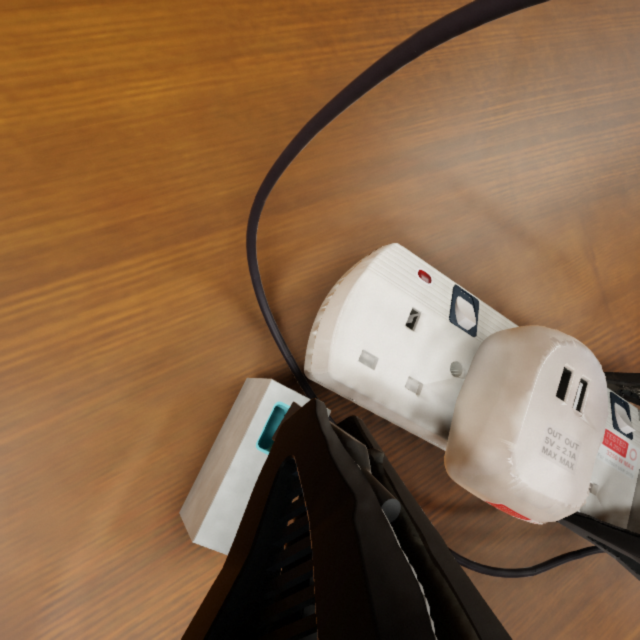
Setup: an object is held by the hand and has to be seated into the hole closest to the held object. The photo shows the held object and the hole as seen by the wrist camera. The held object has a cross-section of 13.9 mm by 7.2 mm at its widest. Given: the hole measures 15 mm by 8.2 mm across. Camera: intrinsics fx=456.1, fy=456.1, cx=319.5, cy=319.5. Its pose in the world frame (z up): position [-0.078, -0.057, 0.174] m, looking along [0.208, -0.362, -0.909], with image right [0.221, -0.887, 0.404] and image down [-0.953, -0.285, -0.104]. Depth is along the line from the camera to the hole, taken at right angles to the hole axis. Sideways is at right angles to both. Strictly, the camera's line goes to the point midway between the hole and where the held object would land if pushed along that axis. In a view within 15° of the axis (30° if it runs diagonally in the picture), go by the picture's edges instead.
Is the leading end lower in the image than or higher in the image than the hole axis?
higher
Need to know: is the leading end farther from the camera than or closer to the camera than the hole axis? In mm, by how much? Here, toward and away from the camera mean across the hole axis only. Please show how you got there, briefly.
Leading end at (288, 422), hole at (277, 429)
Gap along the axis ≈ 18.2 mm
Pushed straight in, it lands at (269, 417)
Its miss has a component of 11.7 px closer to the camera
Scale that way ≈ 2.94 px/mm
Offset = 11.7 / 2.94 = 4.0 mm
So: 4.0 mm closer
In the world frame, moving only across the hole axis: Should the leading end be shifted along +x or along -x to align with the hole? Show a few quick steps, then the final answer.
Move down in the image ≈ 2.8 mm, along [-1.00, 0.09, 0.00]
Move farther from the camera ≈ 4.0 mm, along [-0.09, -1.00, 0.00]
x: 2.8 × -1.0 + 4.0 × -0.09 = -3.2 mm
So: -x
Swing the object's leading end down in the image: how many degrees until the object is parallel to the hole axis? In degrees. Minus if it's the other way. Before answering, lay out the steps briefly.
Leading end at (288, 422)
50 mm back along its center line: (386, 507)
If it were straight, that would be at (380, 450)
The difference has a component of 53.3 px down in the image
At about 5.62 px/mm, that's 53.3 / 5.62 = 9.5 mm
Its back end leans asin(9.5 / 50) = 11° that way, so its leading end points up in the image
So: 11
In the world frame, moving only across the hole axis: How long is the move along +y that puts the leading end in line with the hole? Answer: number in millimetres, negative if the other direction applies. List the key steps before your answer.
Move down in the image ≈ 2.8 mm, along [-1.00, 0.09, 0.00]
Move farther from the camera ≈ 4.0 mm, along [-0.09, -1.00, 0.00]
y: 2.8 × 0.09 + 4.0 × -1.0 = -3.7 mm
So: -3.7
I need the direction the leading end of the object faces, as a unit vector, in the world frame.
[0.20, 0.08, -0.98]
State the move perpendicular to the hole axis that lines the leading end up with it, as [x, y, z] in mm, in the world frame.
[-3.1, -3.7, 0.0]
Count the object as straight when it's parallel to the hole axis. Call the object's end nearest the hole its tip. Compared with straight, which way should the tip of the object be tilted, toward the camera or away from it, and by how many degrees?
Away from the camera, 6°
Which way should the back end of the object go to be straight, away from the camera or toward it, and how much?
Toward the camera, 6 degrees.
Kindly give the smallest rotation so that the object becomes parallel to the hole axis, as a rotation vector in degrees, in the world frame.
[-5, 11, 0]
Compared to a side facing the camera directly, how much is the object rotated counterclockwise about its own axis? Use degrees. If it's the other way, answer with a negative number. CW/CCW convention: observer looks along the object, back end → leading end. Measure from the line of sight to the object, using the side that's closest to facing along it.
11
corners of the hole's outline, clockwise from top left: (276, 402), (297, 413), (278, 456), (256, 446)
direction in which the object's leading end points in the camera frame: [-0.43, -0.11, 0.90]
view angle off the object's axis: 29°
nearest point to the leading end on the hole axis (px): (297, 436)
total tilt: 12°
